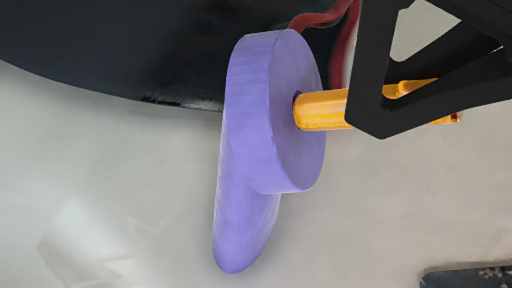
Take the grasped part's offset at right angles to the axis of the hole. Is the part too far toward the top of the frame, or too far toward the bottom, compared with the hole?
Too far toward the bottom
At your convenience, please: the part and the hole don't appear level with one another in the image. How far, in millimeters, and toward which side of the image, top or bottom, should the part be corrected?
Toward the top, 0.8 mm
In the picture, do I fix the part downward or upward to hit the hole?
Fix it upward in the picture.
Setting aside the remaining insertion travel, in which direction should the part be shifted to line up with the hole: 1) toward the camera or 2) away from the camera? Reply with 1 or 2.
2
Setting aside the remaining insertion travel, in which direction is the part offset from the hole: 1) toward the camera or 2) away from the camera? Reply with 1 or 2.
1
